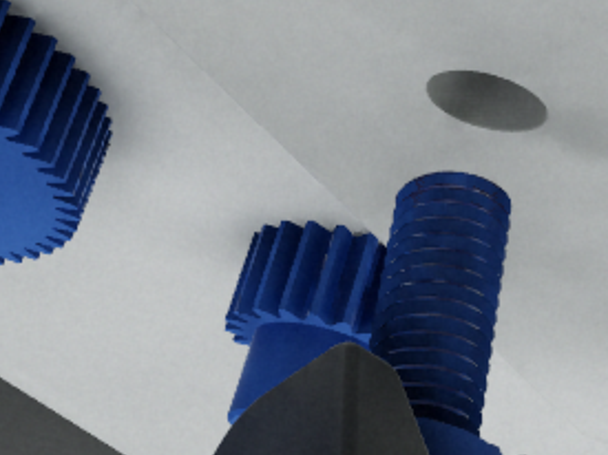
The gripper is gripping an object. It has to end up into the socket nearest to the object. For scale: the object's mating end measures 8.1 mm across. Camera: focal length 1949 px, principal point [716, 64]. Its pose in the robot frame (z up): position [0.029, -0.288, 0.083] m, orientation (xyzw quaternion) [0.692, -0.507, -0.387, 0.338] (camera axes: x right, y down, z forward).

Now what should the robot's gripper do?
Swing the object's rear end 6 deg to the left and 12 deg away from the viewer, pivoting on its leading end. Move the object 3 mm away from the viewer. Then push it straight in.
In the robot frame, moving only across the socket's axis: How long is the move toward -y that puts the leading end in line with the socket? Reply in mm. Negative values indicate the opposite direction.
0
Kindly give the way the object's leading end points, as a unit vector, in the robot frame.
[-0.21, 0.10, -0.97]
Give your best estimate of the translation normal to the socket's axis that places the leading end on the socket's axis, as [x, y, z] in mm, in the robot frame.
[-2.9, -0.1, 0.0]
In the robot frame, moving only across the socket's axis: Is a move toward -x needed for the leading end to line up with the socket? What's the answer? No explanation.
yes
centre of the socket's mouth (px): [486, 103]
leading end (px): [454, 203]
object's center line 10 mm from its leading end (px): [434, 325]
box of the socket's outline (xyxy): [426, 72, 545, 132]
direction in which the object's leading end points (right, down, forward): [0.05, -0.77, 0.64]
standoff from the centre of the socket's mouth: 10 mm
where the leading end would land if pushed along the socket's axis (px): [488, 85]
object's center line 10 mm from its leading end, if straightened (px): [416, 335]
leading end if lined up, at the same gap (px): [453, 219]
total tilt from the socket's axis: 14 deg
